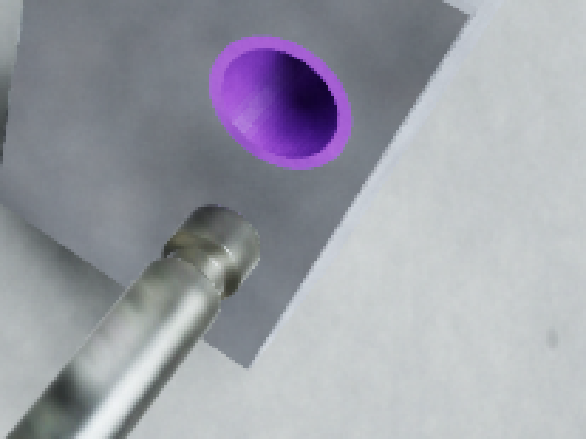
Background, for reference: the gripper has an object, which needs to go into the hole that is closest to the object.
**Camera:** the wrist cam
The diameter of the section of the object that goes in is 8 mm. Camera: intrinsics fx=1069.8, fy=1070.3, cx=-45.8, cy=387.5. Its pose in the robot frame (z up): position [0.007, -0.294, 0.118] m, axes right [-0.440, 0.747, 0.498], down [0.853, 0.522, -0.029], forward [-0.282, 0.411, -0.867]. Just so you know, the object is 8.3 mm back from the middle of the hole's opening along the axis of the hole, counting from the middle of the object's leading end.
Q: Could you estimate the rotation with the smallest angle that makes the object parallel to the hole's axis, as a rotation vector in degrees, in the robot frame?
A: [2, 6, 2]
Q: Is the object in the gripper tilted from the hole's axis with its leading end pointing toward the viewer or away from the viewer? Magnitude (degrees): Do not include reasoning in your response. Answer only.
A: 7° away
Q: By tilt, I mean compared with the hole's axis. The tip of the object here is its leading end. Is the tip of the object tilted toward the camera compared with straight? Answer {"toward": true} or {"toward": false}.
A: {"toward": false}
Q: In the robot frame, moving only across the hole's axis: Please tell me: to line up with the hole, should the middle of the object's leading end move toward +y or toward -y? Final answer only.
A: -y
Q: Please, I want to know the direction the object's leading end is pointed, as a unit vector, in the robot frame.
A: [-0.95, 0.29, -0.11]
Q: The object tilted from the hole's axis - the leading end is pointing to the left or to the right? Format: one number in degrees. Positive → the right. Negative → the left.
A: -1
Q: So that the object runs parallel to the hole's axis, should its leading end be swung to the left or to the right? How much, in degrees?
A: 1° right
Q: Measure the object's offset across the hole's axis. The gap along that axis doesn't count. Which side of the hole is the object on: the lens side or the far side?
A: the far side
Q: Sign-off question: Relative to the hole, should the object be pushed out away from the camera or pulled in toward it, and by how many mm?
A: In toward the camera, 9.0 mm
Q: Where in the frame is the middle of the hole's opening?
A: (277, 105)
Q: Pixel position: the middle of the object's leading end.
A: (223, 237)
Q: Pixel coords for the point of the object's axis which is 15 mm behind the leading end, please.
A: (146, 336)
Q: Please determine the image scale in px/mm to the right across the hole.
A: 11.0
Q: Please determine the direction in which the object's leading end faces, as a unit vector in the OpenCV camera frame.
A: [0.58, -0.65, 0.49]
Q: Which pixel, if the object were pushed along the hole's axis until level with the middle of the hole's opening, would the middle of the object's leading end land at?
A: (267, 184)
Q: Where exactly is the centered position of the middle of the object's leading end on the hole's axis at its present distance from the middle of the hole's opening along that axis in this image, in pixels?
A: (230, 159)
